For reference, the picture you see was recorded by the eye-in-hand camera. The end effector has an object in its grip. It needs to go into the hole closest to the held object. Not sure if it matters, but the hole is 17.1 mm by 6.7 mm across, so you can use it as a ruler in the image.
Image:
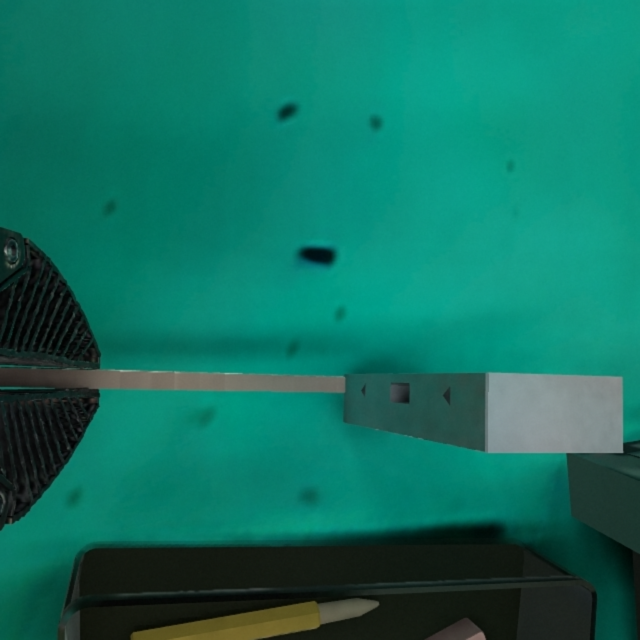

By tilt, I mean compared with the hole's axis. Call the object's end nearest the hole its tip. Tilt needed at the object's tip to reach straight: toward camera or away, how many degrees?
Toward, 13.1°
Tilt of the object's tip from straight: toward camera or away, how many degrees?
Away, 13.1°
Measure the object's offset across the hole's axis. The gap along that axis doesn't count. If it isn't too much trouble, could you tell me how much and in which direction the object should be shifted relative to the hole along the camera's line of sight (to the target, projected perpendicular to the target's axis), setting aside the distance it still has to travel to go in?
3 mm away from the camera
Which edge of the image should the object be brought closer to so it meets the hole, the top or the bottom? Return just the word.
bottom
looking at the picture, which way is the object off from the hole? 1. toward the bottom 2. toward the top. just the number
2
